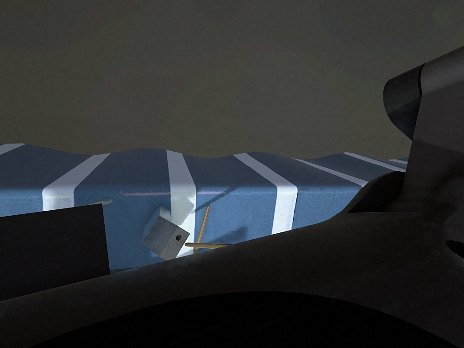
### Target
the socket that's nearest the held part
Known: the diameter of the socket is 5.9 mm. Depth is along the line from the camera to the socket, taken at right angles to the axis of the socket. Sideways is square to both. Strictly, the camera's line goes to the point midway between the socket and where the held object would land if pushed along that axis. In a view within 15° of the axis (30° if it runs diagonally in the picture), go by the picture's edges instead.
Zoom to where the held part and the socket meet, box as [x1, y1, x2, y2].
[120, 210, 220, 310]
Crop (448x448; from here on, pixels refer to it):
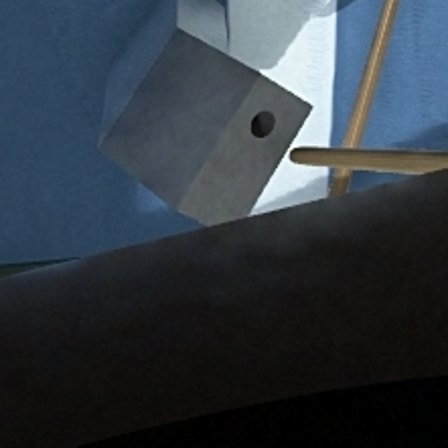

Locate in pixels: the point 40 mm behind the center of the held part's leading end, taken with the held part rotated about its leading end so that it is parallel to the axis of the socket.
[405, 225]

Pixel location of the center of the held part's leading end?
[292, 155]

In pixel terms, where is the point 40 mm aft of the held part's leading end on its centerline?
[413, 161]

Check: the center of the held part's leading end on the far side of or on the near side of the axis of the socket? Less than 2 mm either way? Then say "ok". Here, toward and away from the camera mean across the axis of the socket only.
far side

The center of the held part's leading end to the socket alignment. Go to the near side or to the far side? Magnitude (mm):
near side, 11 mm

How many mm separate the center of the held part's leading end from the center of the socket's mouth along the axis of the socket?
1 mm

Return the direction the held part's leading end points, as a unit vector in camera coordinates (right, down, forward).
[-0.70, 0.15, 0.70]

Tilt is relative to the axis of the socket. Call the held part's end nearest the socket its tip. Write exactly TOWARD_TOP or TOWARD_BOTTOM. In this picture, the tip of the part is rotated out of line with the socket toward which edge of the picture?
TOWARD_BOTTOM

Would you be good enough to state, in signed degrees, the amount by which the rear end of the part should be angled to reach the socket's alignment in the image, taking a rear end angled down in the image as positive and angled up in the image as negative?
+16°

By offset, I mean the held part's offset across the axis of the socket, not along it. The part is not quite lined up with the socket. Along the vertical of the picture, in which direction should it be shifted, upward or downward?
Upward

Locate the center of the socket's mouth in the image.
[262, 124]

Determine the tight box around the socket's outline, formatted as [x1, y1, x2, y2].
[250, 110, 275, 138]

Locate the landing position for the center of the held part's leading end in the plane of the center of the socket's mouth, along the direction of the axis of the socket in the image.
[291, 154]

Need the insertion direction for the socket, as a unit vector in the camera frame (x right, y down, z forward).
[-0.66, -0.14, 0.74]
